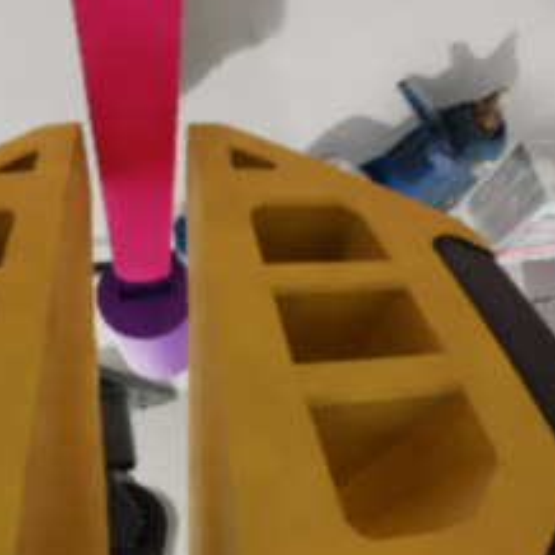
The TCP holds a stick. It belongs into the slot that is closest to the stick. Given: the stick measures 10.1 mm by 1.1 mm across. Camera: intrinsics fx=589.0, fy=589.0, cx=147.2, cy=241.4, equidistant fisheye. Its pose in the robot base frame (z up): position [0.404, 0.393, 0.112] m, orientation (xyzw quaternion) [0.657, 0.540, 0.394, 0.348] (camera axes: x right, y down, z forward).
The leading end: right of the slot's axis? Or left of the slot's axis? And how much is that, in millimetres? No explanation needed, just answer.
0.4 mm right
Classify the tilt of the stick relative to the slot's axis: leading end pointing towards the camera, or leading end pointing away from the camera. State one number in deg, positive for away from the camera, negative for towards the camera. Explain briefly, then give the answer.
If it were straight, the stick would be seen about 23° from end-on
It's seen about 22° from end-on
Its tail end leans 23 - 22 = 1° towards the camera, so its leading end points away from the camera
So: +1
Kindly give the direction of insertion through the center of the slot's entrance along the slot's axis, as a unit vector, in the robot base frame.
[1.00, 0.00, 0.00]
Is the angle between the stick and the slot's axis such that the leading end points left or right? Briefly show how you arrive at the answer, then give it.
Leading end at (142, 279)
50 mm back along its center line: (133, 118)
If it were straight, that would be at (94, 117)
The difference has a component of 37.4 px right
At about 8.58 px/mm, that's 37.4 / 8.58 = 4.4 mm
Its tail end leans asin(4.4 / 50) = 5° that way, so its leading end points left
So: left
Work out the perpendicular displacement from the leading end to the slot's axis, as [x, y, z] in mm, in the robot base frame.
[0.0, -0.6, -1.8]
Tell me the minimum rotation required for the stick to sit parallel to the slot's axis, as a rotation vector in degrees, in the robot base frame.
[0, -1, 5]
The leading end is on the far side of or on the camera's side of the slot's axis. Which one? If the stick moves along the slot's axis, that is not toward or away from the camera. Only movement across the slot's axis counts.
camera's side
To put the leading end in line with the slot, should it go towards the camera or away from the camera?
away
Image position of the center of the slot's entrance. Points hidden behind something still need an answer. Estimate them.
(144, 291)
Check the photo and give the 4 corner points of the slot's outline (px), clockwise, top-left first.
(116, 290), (171, 280), (173, 293), (117, 302)
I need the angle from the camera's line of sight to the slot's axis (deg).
22
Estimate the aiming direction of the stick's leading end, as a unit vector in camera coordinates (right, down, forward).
[0.01, 0.43, 0.90]
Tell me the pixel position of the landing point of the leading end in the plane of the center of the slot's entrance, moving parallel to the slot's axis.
(148, 299)
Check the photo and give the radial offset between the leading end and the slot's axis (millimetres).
1.9
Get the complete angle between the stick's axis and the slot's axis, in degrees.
5
